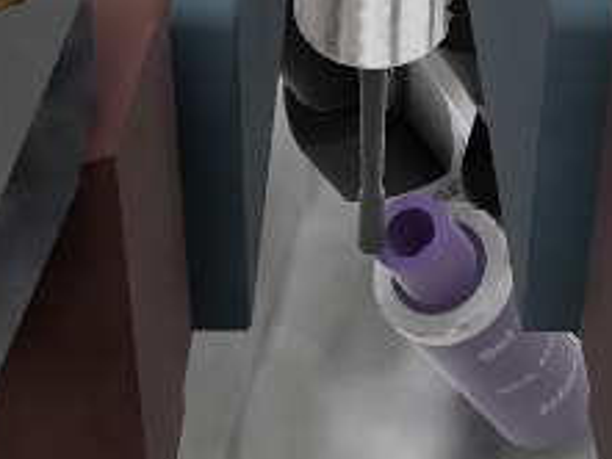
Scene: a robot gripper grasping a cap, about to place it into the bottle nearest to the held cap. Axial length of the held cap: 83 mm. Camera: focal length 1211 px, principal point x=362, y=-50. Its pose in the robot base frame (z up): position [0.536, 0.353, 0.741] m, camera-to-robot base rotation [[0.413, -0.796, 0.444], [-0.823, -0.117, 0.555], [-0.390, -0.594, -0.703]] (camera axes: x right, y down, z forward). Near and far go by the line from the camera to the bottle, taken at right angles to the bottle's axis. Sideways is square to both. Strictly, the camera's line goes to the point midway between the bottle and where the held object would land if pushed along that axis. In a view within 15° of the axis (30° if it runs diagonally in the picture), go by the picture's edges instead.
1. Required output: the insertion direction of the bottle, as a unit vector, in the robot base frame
[0.00, 0.00, -1.00]

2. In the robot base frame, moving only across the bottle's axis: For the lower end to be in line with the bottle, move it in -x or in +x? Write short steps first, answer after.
Move right ≈ 4.6 mm, along [0.89, -0.46, 0.00]
Move away from the camera ≈ -1.3 mm, along [0.46, 0.89, 0.00]
x: 4.6 × 0.89 + -1.3 × 0.46 = 3.5 mm
Answer: +x

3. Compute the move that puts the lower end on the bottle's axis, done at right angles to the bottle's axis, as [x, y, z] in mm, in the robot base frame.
[3.5, -3.2, 0.0]

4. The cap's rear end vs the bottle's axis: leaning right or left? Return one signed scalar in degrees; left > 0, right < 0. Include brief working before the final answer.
Lower end at x=371, y=241
30 mm back along its center line: x=372, y=108
If it were straight, that would be at x=271, y=130
The difference has a component of 91.1 px right
At about 8.81 px/mm, that's 91.1 / 8.81 = 10.3 mm
Its rear end leans asin(10.3 / 30) = 20° that way, so its lower end points left
Answer: -20

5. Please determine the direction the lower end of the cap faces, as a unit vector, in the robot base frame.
[-0.22, 0.32, -0.92]

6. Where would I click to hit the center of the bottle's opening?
x=409, y=232

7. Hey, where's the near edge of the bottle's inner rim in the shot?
x=425, y=249

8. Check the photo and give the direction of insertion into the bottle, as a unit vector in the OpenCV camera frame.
[0.39, 0.59, 0.70]

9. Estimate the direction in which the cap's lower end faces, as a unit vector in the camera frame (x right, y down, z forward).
[0.00, 0.68, 0.73]

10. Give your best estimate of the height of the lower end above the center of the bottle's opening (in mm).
2.5 mm

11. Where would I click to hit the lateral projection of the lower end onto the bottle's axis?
x=402, y=224
